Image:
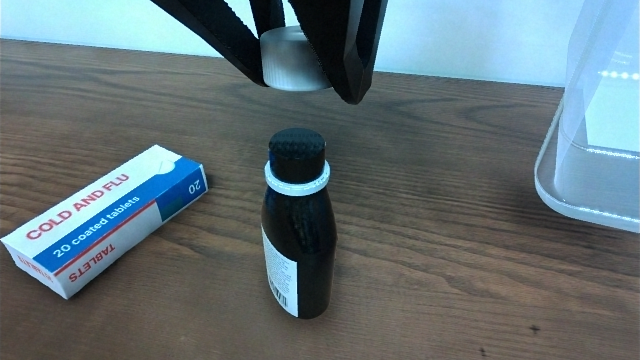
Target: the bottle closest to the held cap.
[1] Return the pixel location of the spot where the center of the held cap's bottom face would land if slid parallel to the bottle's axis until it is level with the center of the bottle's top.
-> (305, 148)

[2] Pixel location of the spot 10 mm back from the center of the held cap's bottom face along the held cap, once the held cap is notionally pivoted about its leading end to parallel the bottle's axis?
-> (305, 49)

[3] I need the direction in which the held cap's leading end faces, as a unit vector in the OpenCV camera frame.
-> [0.03, 0.83, 0.55]

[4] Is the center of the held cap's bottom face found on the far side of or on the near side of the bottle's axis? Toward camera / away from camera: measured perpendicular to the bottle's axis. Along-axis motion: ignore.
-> near side

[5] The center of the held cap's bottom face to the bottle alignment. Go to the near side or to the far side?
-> far side

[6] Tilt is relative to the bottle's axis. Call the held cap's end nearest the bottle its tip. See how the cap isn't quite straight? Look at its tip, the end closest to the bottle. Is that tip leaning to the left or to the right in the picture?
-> Right

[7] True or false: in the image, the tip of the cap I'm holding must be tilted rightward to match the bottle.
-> False

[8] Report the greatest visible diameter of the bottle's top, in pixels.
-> 58 px

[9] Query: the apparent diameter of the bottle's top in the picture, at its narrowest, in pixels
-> 32 px

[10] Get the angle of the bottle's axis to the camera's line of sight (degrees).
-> 57 degrees

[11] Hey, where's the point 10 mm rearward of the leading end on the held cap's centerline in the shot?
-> (304, 49)

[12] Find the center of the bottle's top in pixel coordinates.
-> (297, 142)

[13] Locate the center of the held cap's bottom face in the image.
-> (305, 77)

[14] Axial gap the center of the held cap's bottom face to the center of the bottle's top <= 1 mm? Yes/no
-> no

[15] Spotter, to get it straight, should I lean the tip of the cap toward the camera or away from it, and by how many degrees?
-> Away from the camera, 6°
